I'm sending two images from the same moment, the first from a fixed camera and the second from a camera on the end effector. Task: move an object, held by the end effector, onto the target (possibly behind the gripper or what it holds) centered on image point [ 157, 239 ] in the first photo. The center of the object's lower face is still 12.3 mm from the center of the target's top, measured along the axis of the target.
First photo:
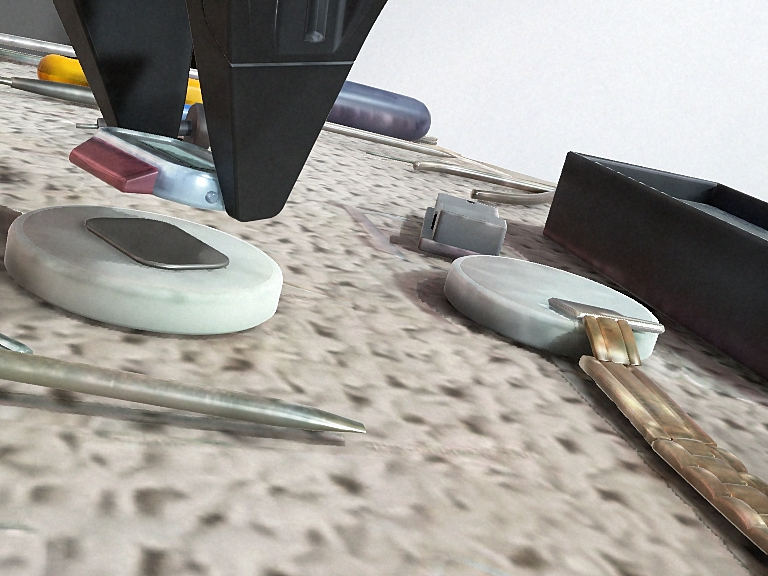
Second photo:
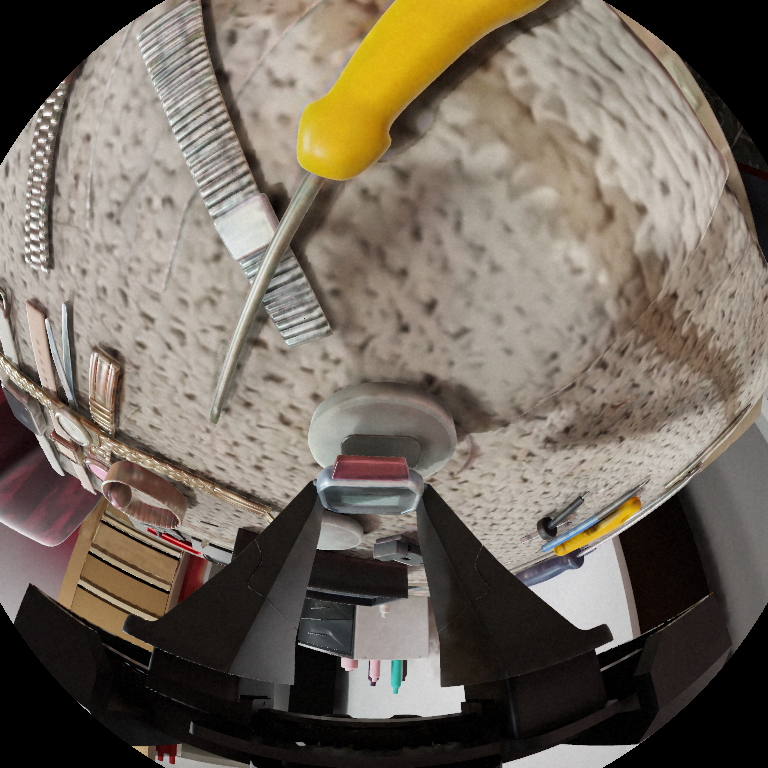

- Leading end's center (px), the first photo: [175, 188]
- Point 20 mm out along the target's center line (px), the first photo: [175, 147]
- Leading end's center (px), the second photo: [370, 482]
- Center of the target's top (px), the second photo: [380, 455]
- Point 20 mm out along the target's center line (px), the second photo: [380, 503]
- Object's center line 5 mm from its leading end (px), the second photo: [369, 495]
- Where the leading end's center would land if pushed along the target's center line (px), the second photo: [371, 454]
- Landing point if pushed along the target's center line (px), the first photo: [164, 245]
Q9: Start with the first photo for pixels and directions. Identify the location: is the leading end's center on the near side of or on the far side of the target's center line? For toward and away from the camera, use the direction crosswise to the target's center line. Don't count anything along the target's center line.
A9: Near side
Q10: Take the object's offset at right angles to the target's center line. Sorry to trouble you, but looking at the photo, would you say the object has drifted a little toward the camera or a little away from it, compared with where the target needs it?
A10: toward
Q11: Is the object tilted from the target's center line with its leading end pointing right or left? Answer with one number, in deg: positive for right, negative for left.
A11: -4
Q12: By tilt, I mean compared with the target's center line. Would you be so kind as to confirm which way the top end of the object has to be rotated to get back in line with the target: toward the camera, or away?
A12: Toward
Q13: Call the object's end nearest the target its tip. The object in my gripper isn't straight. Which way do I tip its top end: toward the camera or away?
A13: Toward the camera.
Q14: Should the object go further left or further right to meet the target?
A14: left
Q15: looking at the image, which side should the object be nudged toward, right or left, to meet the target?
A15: left
